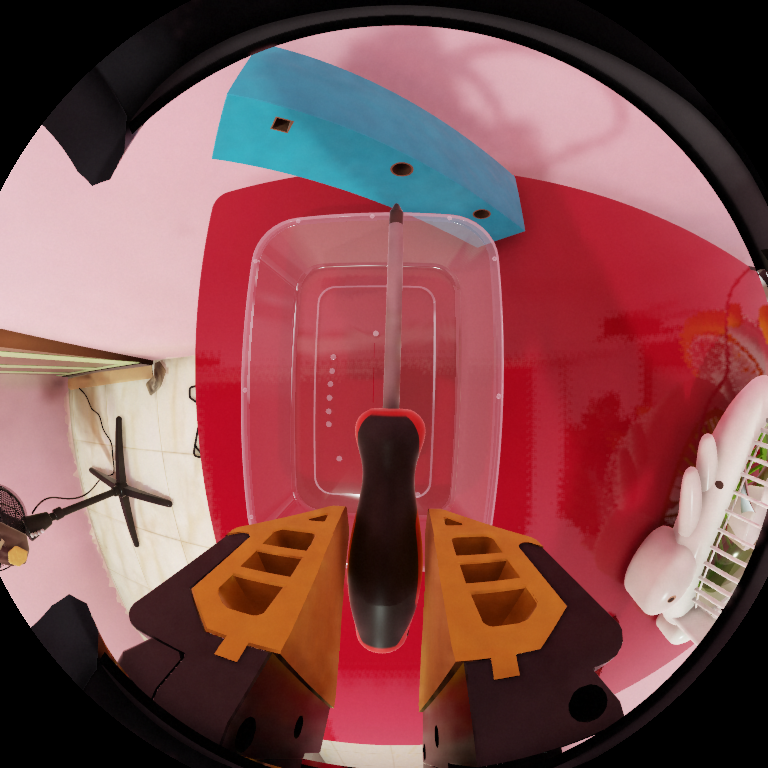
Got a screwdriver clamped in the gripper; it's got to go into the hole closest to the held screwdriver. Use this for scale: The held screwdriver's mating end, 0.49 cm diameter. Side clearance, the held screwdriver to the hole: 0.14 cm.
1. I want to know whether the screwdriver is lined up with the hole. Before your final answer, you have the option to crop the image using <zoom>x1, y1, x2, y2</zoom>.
<zoom>300, 110, 470, 280</zoom>
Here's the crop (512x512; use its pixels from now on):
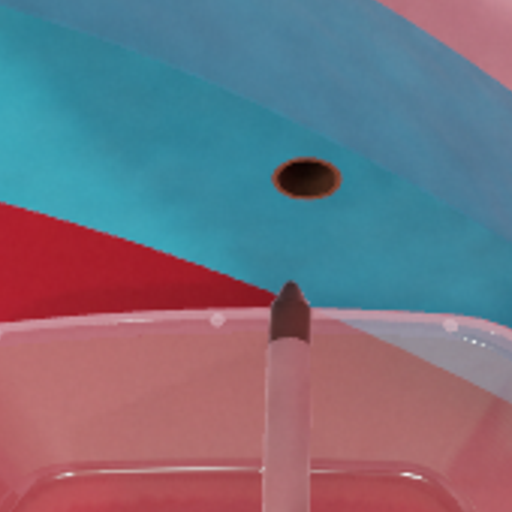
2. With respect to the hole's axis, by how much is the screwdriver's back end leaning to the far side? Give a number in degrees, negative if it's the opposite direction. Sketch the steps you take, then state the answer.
If it were straight, the screwdriver would be seen about 55° from end-on
It's seen about 54° from end-on
Its back end leans 55 - 54 = 1° to the near side, so its leading end points to the far side
Final answer: -1
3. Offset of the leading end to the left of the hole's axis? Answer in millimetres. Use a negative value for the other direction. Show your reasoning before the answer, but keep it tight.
Leading end at [291, 283], hole at [307, 179]
Gap along the axis ≈ 22.8 mm
Pushed straight in, it lands at [292, 146]
Its miss has a component of 14.8 px left
Scale that way ≈ 7.9 px/mm
Offset = 14.8 / 7.9 = 1.9 mm
Final answer: 1.9
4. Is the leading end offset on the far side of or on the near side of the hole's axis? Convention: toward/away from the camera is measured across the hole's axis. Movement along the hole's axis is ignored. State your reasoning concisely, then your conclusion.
Leading end at [291, 283], hole at [307, 179]
Gap along the axis ≈ 22.8 mm
Pushed straight in, it lands at [292, 146]
Its miss has a component of 32.6 px to the near side
Scale that way ≈ 4.9 px/mm
Offset = 32.6 / 4.9 = 6.7 mm
Final answer: Near side
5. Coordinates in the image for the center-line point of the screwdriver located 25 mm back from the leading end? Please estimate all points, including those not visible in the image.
[286, 475]
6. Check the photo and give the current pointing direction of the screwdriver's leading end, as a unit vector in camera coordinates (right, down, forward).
[0.03, -1.00, 0.02]
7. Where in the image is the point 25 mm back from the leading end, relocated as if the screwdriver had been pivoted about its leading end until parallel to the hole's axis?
[288, 477]
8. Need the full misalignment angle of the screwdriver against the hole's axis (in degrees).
1 degree
